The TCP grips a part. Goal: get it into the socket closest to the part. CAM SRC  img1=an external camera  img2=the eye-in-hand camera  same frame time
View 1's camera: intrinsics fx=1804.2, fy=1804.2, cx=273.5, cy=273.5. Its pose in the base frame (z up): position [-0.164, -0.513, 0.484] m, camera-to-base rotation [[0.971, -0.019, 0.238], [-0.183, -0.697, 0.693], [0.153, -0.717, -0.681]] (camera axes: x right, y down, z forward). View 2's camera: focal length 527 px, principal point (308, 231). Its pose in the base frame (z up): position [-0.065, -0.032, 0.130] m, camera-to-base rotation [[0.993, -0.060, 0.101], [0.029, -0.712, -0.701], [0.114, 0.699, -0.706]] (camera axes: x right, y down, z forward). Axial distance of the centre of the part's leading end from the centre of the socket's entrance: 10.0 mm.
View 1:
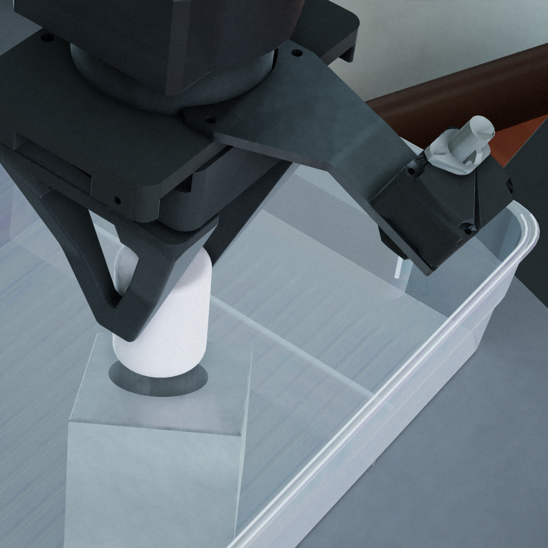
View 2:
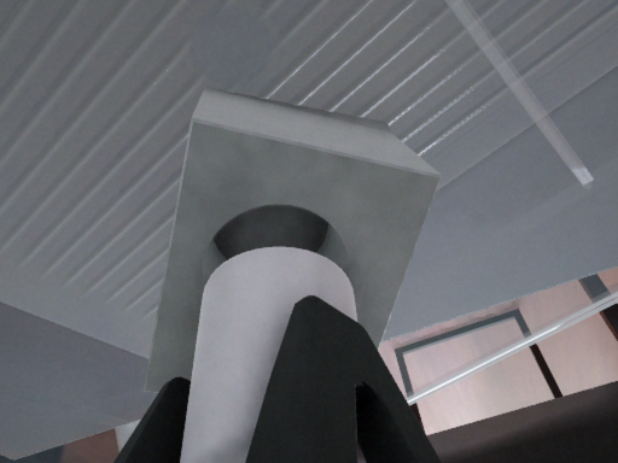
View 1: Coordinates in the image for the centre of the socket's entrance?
(158, 374)
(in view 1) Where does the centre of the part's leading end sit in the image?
(159, 346)
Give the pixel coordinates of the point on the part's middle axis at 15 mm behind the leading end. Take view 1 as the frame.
(160, 313)
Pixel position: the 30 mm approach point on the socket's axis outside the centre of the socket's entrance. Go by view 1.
(163, 290)
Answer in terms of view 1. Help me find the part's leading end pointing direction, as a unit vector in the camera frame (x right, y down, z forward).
[-0.08, 0.73, 0.68]
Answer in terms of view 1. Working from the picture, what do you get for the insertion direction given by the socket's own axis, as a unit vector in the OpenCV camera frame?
[-0.07, 0.92, 0.38]
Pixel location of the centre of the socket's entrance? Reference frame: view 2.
(276, 273)
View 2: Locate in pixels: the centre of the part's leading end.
(278, 295)
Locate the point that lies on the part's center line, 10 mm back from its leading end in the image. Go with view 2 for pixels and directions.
(279, 335)
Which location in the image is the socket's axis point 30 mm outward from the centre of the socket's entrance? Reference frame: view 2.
(287, 354)
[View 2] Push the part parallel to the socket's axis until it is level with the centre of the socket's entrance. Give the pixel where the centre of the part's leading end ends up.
(276, 272)
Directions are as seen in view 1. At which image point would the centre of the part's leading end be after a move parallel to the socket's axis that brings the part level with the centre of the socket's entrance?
(157, 374)
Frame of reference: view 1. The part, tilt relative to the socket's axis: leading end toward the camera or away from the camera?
Away
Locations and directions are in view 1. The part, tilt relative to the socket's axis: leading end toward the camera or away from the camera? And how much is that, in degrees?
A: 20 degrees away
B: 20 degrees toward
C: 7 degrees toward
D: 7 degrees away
A
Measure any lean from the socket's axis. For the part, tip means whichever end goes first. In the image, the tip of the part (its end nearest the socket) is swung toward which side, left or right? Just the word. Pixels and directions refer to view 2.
right
